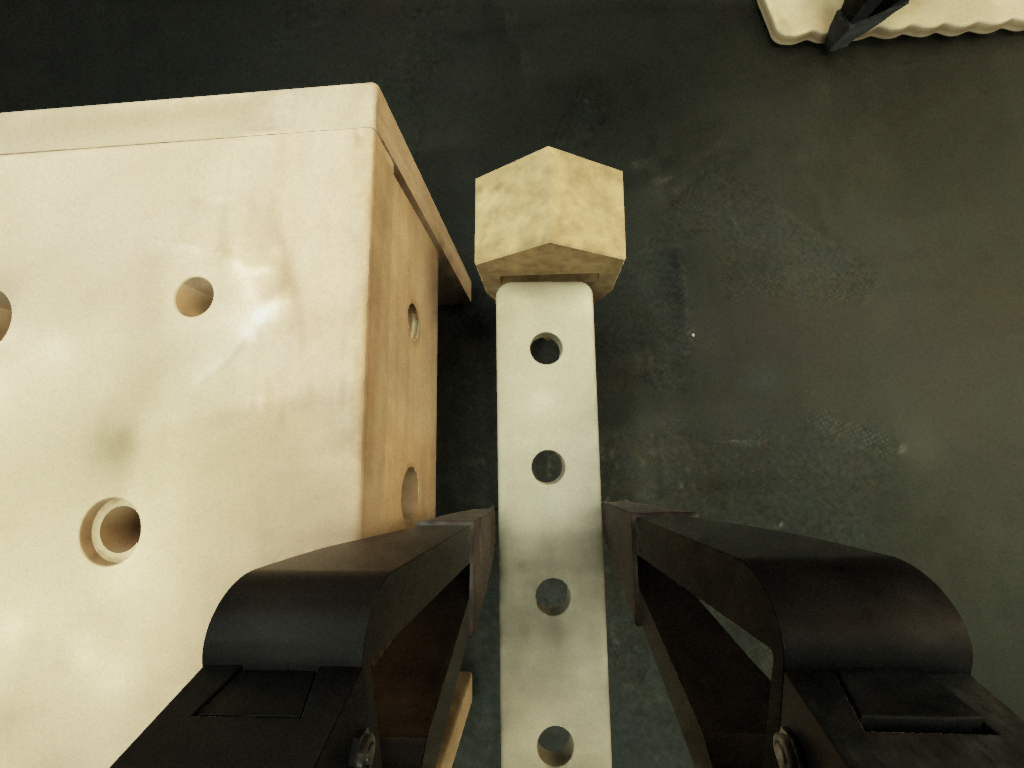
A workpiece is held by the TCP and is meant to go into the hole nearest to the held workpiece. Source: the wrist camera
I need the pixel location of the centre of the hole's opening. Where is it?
[549, 278]
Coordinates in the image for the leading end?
[544, 283]
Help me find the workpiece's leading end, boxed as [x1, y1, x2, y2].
[501, 279, 588, 287]
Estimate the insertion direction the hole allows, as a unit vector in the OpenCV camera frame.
[0.00, -0.99, 0.14]
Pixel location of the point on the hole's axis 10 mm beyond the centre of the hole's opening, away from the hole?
[549, 309]
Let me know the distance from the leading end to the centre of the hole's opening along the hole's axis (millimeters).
1.4 mm
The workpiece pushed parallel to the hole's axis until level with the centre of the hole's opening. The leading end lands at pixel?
[544, 279]
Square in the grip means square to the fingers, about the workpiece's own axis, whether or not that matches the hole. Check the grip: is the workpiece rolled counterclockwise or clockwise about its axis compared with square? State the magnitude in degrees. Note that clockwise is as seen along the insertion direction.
Clockwise, 6°
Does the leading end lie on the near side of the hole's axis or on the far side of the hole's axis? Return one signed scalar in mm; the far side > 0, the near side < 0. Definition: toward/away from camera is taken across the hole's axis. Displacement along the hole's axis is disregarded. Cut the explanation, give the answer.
0.4
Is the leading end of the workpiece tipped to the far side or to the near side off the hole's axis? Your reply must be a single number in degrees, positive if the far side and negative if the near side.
0
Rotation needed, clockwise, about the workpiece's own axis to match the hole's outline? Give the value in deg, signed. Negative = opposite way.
-6
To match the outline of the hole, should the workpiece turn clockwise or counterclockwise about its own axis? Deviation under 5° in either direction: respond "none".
Counterclockwise
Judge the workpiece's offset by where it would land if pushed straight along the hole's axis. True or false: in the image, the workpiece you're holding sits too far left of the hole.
True
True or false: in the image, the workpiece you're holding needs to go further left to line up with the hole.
False
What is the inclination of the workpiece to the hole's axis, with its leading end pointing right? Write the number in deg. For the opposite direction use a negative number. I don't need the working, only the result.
-1
